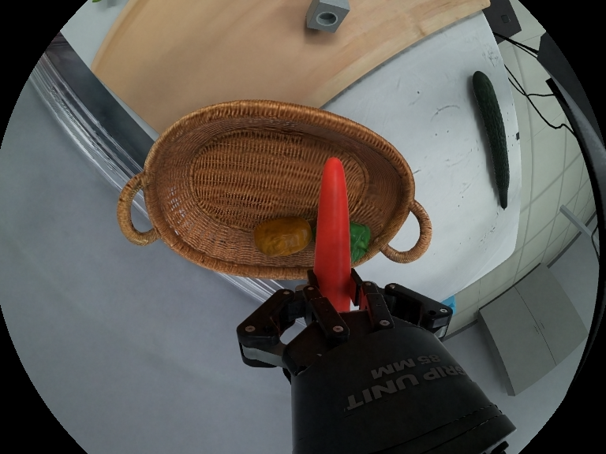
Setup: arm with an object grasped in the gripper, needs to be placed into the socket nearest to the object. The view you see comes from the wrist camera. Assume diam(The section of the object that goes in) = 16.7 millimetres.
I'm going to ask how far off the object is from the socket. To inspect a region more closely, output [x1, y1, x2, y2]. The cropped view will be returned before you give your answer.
[170, 0, 470, 300]
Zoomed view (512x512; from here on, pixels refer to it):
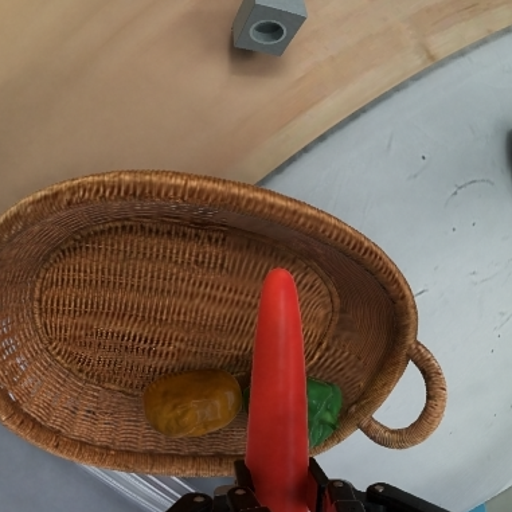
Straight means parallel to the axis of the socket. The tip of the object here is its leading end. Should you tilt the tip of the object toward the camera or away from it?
away
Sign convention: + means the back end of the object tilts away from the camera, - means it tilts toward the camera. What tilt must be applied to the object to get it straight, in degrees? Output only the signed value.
-9
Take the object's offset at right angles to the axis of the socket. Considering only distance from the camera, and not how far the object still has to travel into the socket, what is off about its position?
It is too far from the camera
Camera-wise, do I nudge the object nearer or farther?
nearer
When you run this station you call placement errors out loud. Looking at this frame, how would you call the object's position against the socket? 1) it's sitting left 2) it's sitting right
1
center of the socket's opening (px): [268, 32]
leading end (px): [278, 268]
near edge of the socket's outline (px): [266, 21]
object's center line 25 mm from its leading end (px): [280, 319]
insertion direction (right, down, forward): [-0.02, -1.00, -0.09]
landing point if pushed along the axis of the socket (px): [261, 38]
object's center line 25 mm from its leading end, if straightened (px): [280, 318]
